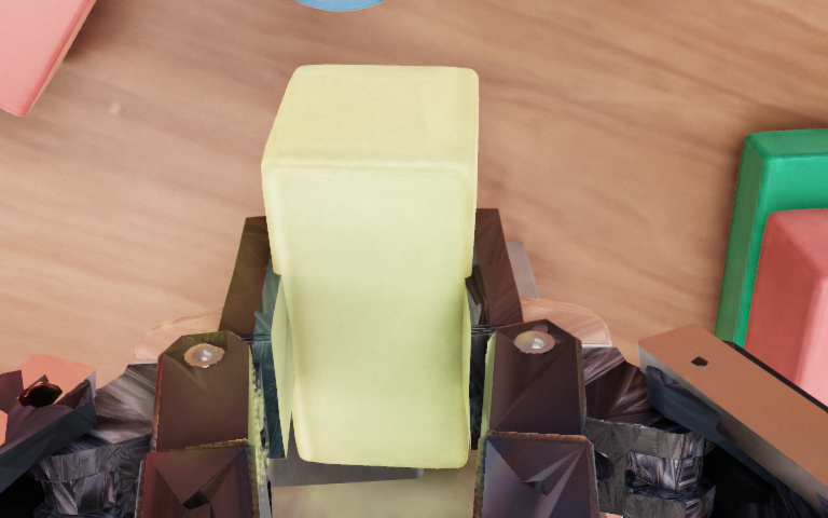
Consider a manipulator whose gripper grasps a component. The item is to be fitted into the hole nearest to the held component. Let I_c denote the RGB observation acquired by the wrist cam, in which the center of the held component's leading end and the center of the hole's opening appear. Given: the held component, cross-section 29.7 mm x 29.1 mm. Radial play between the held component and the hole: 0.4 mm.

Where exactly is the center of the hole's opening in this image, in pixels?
x=337, y=424
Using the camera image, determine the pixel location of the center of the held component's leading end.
x=390, y=406
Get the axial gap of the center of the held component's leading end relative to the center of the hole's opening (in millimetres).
3.7 mm
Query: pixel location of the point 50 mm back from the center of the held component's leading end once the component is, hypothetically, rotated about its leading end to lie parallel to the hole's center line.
x=377, y=154
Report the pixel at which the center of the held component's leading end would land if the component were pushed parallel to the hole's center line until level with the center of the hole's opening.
x=390, y=422
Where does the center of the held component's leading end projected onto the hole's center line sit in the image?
x=336, y=409
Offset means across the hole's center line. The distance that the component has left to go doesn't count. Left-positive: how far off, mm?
-9.7 mm
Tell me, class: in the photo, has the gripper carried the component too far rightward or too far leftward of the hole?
It has carried it too far rightward.
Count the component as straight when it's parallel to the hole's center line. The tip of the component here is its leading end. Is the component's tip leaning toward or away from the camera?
It's leaning away from the camera.
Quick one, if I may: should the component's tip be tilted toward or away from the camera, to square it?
Toward
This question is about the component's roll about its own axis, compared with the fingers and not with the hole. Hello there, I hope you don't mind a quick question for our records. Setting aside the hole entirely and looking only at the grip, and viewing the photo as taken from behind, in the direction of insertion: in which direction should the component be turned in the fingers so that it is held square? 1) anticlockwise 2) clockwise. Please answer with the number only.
1
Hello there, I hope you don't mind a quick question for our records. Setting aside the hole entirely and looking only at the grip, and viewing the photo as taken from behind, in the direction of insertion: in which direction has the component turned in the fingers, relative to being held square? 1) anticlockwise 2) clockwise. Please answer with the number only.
2
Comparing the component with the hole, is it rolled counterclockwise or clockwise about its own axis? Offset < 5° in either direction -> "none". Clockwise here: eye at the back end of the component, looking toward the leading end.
Clockwise
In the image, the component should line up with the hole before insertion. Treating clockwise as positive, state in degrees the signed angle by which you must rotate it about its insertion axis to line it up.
-8°
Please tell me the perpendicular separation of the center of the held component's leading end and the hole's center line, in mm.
9.7 mm
